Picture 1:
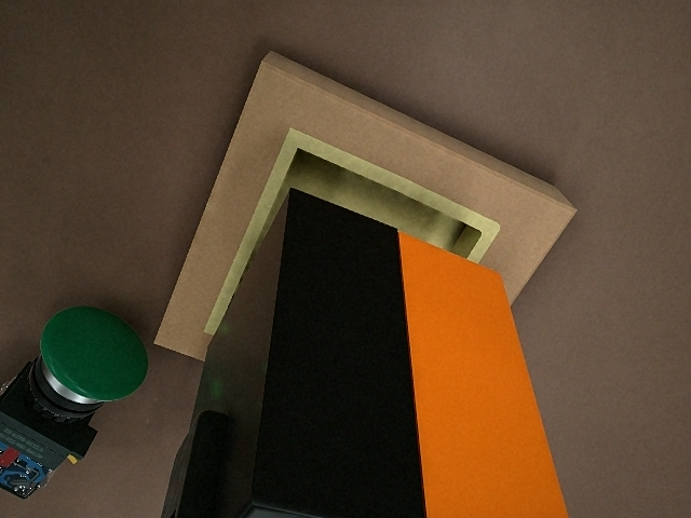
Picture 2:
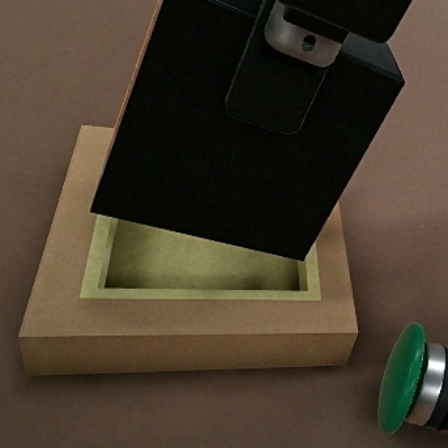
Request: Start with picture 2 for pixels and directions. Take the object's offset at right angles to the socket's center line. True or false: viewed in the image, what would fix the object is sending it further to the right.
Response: True
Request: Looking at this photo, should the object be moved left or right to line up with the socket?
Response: It should be moved right.
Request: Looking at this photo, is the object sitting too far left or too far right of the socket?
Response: It's sitting too far left.
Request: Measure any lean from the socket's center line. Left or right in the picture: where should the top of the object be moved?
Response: Left
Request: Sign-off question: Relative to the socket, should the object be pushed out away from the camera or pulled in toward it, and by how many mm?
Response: Out away from the camera, 2 mm
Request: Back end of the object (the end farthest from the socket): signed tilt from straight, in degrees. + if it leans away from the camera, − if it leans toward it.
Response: 7°
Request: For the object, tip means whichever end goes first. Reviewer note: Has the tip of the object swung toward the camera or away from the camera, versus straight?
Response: The tip has swung 7° toward the camera.
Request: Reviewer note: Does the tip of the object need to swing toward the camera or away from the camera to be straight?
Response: The tip needs to swing 7° away from the camera.
